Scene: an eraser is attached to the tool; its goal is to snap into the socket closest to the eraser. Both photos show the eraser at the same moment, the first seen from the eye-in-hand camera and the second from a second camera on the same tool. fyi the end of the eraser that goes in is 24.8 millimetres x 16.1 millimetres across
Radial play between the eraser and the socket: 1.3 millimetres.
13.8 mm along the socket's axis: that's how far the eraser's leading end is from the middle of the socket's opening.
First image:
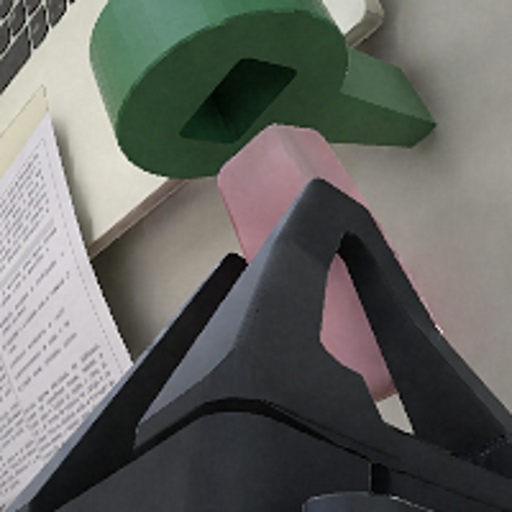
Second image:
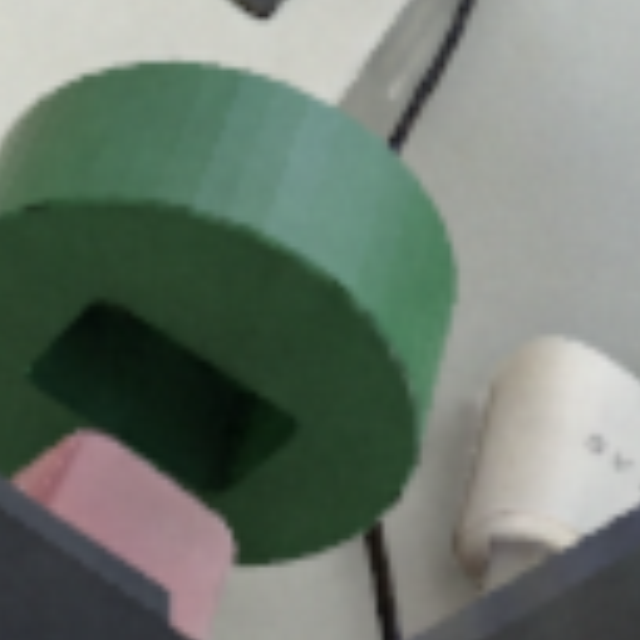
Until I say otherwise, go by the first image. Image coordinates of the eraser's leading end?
[263, 148]
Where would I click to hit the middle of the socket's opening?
[237, 103]
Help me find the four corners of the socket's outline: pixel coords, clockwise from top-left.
[242, 55], [301, 70], [234, 144], [174, 137]
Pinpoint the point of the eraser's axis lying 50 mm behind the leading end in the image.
[368, 347]
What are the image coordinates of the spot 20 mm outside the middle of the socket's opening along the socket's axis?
[271, 171]
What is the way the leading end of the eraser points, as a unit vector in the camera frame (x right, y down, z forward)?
[-0.46, -0.78, 0.42]
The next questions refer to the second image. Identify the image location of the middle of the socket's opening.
[161, 401]
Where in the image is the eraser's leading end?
[129, 496]
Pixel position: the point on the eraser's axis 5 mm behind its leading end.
[113, 531]
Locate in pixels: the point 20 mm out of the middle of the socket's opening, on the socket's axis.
[111, 535]
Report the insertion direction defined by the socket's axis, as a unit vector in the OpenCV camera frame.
[0.23, -0.73, 0.64]
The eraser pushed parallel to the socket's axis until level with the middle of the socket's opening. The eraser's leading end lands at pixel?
[163, 405]
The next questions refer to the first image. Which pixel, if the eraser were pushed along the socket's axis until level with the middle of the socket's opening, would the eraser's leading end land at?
[240, 102]
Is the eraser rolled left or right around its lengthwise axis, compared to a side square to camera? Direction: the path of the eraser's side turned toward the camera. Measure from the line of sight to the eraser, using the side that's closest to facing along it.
Left
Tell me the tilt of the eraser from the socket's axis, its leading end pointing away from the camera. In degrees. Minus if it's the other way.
-5
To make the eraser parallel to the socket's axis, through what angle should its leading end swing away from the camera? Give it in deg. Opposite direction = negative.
5
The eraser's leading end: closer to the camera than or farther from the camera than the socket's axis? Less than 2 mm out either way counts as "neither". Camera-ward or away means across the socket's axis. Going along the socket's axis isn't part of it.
neither
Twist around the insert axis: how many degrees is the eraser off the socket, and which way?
3°, clockwise
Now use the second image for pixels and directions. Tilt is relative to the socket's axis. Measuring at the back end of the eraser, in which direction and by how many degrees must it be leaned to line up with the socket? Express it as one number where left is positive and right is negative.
-4°
